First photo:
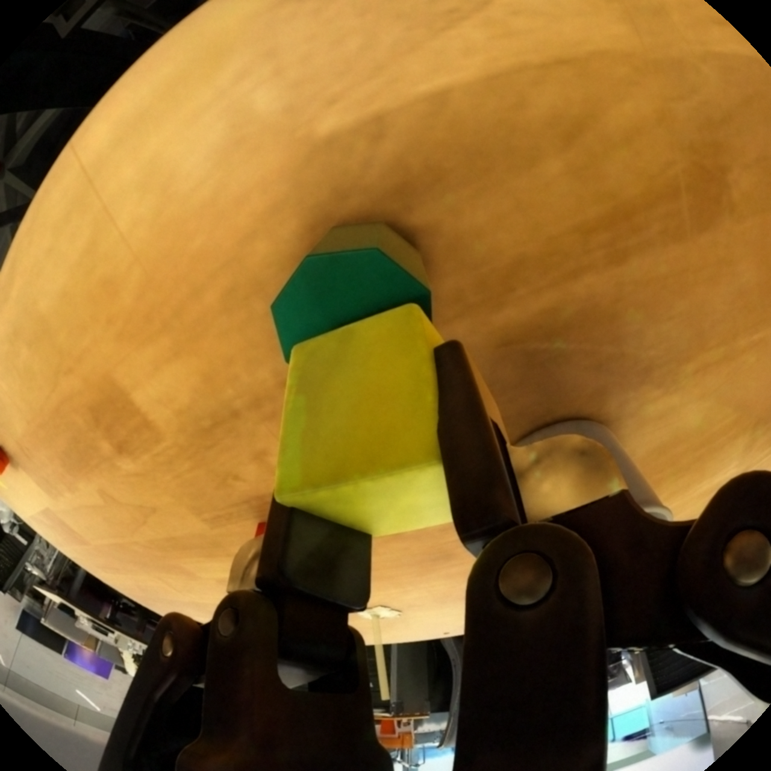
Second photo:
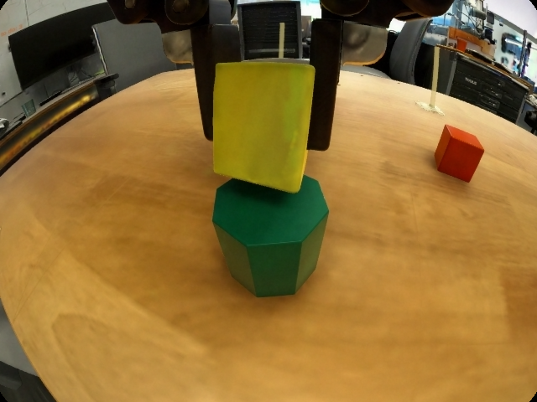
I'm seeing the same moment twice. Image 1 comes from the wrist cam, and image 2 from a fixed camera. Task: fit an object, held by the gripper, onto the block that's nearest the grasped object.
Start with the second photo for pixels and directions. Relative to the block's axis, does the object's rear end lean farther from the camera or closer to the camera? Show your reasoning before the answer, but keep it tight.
If it were straight, the object would be seen about 55° from end-on
It's seen about 69° from end-on
Its rear end leans 69 - 55 = 14° farther from the camera, so its leading end points closer to the camera
So: Farther
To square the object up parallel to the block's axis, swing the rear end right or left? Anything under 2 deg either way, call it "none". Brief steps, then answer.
Leading end at (263, 167)
30 mm back along its center line: (269, 78)
If it were straight, that would be at (258, 81)
The difference has a component of 11.6 px right
At about 3.41 px/mm, that's 11.6 / 3.41 = 3.4 mm
Its rear end leans asin(3.4 / 30) = 7° that way, so its leading end points left
So: Left
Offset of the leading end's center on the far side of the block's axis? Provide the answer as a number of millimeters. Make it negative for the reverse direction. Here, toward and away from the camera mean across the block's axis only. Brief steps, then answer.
The second photo: leading end at (263, 167), block at (269, 198)
The first photo: leading end at (385, 362), block at (352, 329)
Let g be the gap along the axis, d the offset away from the second photo's camera, and s the offset to the right in the second photo
s ≈ -1.3 mm
In the second photo it looks 10.9 mm out along the axis: 0.74 g + 0.68 d + 0.01 s = 10.9
In the first photo it looks 8.9 mm across the axis (right is positive): 0.88 d - 0.47 s = 8.9
Solving: g = 6.1 mm, d = 9.4 mm
So: 9.4
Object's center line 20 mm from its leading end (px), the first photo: (394, 439)
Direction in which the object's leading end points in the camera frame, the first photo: [-0.08, -0.76, 0.64]
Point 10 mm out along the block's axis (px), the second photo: (267, 174)
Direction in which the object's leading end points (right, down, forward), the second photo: [-0.07, 0.86, 0.50]
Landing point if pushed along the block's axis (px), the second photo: (264, 181)
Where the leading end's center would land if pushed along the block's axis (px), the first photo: (386, 348)
